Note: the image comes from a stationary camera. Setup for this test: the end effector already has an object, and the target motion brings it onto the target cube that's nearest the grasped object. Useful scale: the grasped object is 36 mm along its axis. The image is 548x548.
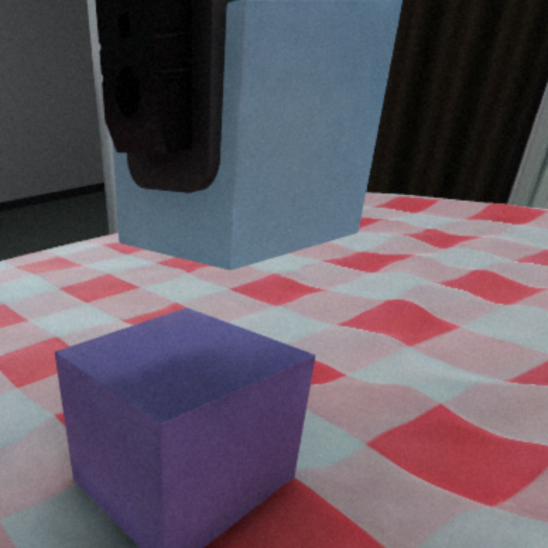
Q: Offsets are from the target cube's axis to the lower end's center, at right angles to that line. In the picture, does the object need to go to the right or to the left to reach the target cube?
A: It needs to go to the left.
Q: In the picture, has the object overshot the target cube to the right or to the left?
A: It has overshot to the right.
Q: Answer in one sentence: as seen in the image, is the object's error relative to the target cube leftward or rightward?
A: Its error is rightward.
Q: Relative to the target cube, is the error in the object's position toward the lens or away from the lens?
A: Toward the lens
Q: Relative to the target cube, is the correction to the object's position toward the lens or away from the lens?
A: Away from the lens
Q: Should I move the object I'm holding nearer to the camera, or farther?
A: I should move it farther.
